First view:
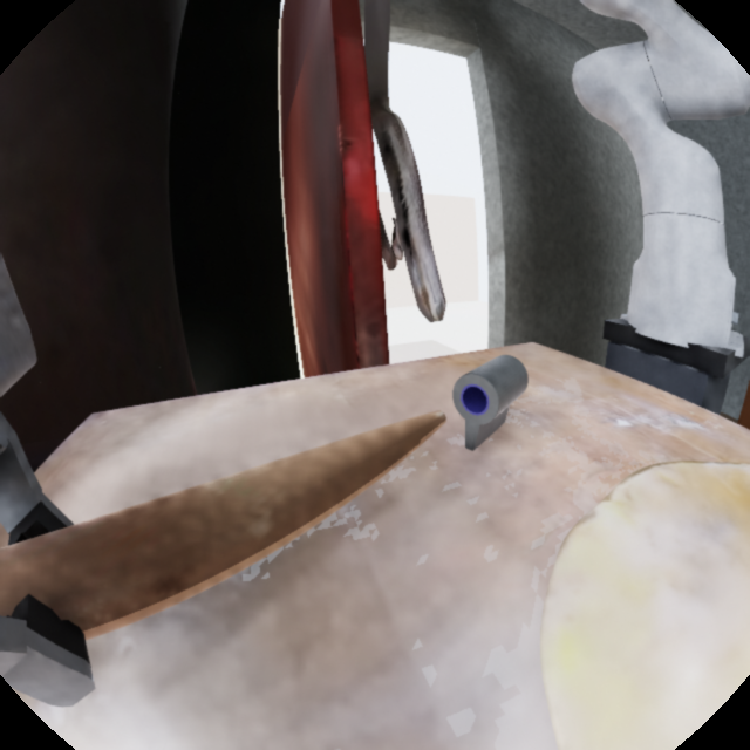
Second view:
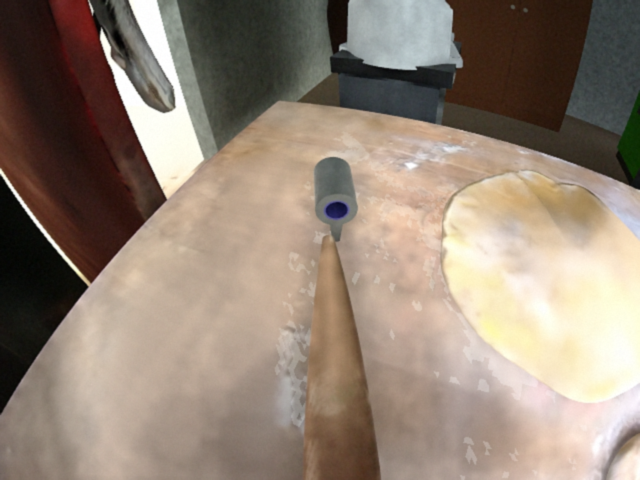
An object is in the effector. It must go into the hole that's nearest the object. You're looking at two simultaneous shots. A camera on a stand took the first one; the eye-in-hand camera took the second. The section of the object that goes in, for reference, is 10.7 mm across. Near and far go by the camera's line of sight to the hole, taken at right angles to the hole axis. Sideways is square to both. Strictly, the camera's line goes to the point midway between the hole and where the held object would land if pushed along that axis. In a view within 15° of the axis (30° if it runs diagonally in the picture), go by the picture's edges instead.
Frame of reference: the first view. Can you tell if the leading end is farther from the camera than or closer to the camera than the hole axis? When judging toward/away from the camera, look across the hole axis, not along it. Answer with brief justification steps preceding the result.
The first view: leading end at (441, 416), hole at (474, 400)
The second view: leading end at (328, 237), hole at (336, 210)
Let g be the gap along the axis, d the offset away from the first view's camera, and s the offset downward in the first view
s ≈ -1.9 mm
In the first view it looks 15.2 mm out along the axis: 0.59 g + 0.81 d + 0.01 s = 15.2
In the second view it looks -6.0 mm across the axis (right is positive): -0.77 d + 0.64 s = -6.0
Solving: g = 17.3 mm, d = 6.2 mm
Final answer: farther
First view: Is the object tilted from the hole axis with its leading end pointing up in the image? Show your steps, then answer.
Leading end at (441, 416)
50 mm back along its center line: (348, 467)
If it were straight, that would be at (350, 472)
The difference has a component of 5.1 px up in the image
At about 3.11 px/mm, that's 5.1 / 3.11 = 1.6 mm
Its tail end leans asin(1.6 / 50) = 2° that way, so its leading end points down in the image
Final answer: no
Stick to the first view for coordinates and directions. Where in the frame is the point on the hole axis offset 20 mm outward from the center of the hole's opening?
(449, 416)
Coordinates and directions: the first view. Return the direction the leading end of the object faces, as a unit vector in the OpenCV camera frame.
[0.72, -0.24, 0.65]
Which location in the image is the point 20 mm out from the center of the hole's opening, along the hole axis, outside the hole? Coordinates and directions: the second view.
(339, 236)
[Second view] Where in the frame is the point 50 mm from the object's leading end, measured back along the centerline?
(333, 320)
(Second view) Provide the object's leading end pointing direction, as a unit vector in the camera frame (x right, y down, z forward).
[-0.03, -0.72, 0.69]
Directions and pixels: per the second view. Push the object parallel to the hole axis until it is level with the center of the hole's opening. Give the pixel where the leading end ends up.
(326, 214)
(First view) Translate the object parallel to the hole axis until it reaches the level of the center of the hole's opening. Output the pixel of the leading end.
(463, 402)
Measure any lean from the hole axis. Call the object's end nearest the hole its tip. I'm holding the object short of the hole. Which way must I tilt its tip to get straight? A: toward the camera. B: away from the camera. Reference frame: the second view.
A
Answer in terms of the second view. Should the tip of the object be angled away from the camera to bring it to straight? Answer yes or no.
no
